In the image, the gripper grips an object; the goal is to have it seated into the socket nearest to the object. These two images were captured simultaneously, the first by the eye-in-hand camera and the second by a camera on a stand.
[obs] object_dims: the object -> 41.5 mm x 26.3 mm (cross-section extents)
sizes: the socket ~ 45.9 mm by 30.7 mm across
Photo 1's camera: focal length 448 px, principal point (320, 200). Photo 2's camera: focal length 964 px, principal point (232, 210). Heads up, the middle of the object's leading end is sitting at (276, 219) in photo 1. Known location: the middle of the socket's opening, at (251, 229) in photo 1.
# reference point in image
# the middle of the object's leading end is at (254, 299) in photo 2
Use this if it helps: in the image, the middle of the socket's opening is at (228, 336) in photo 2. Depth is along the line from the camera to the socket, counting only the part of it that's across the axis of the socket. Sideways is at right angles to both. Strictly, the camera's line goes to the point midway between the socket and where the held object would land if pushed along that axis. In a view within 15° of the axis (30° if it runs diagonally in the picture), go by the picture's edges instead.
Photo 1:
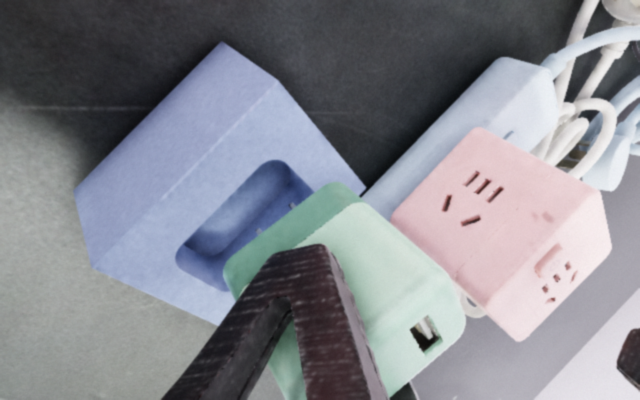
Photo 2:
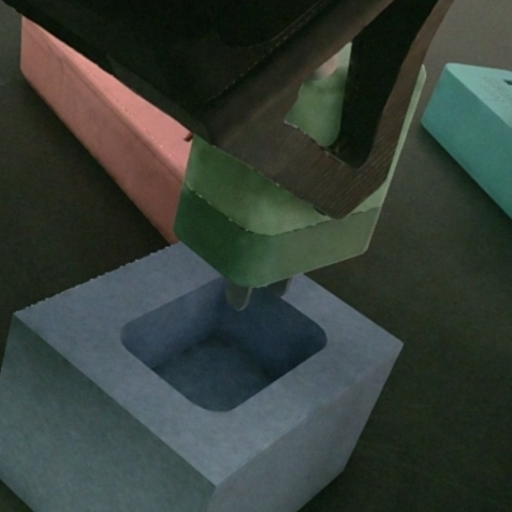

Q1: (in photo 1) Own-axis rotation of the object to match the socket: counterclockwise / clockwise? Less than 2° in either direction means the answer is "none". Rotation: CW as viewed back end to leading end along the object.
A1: counterclockwise
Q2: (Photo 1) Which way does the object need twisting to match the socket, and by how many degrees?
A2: Counterclockwise, 10°
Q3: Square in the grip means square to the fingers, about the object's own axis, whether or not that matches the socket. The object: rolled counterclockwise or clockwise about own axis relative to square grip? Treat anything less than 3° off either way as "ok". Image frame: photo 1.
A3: ok
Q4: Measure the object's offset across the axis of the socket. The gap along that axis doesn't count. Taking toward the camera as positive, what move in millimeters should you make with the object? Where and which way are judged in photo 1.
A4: -2.5 mm
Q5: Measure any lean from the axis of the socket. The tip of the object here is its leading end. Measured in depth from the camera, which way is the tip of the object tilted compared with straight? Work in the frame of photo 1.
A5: Away from the camera
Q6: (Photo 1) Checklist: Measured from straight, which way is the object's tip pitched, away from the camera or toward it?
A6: The tip is pitched 4° away from the camera.
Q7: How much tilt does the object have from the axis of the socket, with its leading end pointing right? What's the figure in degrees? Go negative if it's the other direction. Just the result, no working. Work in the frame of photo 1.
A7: +1
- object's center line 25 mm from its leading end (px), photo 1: (312, 266)
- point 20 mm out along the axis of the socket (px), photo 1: (279, 267)
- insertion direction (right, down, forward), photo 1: [-0.51, -0.49, 0.71]
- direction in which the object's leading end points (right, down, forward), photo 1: [-0.47, -0.47, 0.75]
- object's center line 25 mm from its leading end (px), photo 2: (282, 204)
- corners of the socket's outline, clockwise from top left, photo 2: (106, 333), (238, 267), (338, 338), (215, 421)
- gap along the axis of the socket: 6.0 mm
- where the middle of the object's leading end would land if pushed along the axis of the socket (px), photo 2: (247, 320)
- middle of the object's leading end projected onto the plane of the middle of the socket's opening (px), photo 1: (268, 209)
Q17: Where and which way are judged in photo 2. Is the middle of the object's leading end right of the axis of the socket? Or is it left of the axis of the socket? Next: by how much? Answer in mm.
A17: 2.8 mm right
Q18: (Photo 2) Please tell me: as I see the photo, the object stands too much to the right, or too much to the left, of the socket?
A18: Too much to the right
